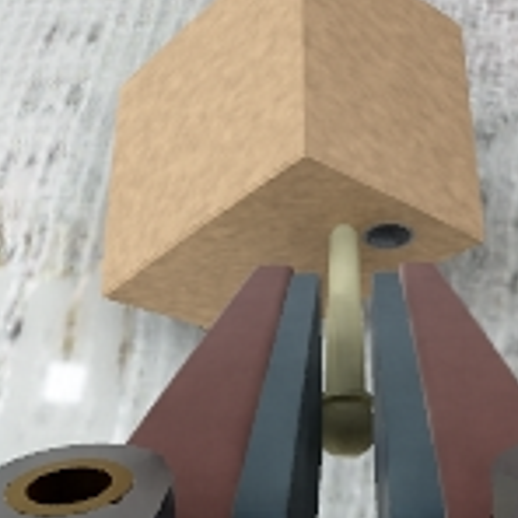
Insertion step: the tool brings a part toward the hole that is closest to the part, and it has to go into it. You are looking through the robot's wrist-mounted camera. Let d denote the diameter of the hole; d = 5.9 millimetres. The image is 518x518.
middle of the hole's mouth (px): (388, 236)
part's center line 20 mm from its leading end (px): (345, 374)
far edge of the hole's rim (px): (388, 247)
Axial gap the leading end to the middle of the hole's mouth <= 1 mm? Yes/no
yes
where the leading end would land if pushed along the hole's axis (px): (344, 227)
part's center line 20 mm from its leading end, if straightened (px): (348, 375)
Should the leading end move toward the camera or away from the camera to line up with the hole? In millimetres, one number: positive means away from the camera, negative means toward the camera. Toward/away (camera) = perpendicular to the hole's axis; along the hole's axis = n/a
2.7
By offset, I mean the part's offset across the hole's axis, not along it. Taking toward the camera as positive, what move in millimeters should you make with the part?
-2.7 mm
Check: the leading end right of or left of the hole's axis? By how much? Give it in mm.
5.6 mm left
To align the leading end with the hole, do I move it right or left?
right
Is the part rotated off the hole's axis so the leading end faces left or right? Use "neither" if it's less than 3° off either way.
neither
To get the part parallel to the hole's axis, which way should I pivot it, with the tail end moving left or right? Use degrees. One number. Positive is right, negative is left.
1
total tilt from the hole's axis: 2°
